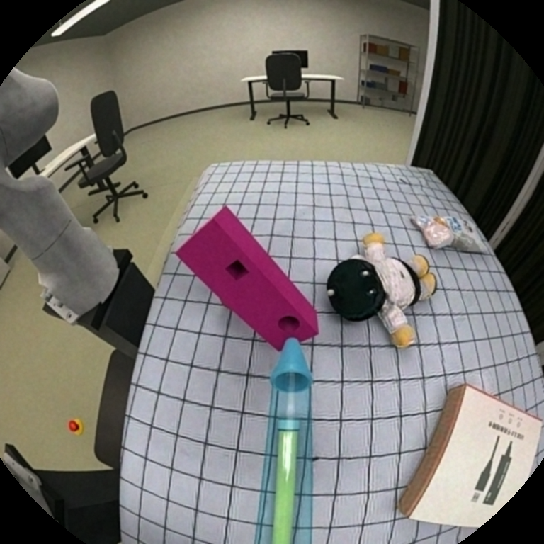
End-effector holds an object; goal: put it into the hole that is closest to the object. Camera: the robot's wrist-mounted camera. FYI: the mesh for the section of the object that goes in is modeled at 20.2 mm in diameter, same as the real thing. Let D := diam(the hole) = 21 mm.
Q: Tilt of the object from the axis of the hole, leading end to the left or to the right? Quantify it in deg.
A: 0°
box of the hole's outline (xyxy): [278, 316, 299, 331]
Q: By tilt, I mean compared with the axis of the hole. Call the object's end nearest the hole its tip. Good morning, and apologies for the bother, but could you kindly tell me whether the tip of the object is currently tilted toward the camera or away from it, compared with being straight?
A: Away
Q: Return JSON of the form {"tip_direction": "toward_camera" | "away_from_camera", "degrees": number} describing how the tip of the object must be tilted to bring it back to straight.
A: {"tip_direction": "toward_camera", "degrees": 5}
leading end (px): (292, 341)
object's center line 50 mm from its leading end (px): (291, 386)
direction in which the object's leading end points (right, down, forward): [0.08, -0.44, 0.89]
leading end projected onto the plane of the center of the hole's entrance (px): (292, 326)
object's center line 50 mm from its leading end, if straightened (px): (291, 389)
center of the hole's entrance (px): (288, 324)
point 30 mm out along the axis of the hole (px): (288, 348)
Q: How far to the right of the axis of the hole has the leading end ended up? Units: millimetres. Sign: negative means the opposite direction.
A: 3
